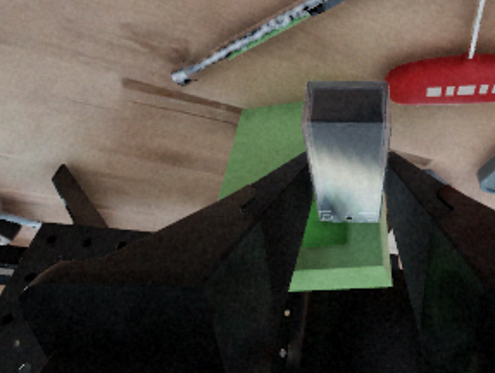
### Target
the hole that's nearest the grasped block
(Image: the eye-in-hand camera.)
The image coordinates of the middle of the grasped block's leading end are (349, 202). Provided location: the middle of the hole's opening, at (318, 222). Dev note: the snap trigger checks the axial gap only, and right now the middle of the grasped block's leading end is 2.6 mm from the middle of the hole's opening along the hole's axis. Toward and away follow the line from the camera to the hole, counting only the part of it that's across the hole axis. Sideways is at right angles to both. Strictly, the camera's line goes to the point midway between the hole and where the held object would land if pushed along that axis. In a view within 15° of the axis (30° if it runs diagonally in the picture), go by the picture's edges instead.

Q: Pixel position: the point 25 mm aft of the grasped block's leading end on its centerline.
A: (348, 171)
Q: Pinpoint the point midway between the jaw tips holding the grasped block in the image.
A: (348, 156)
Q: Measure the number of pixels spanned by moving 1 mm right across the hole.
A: 2.5
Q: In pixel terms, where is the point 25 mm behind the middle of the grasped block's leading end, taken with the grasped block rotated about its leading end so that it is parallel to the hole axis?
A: (336, 173)
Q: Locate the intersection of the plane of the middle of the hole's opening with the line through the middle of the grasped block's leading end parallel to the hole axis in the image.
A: (351, 204)
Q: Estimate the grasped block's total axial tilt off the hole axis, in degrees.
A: 10.4
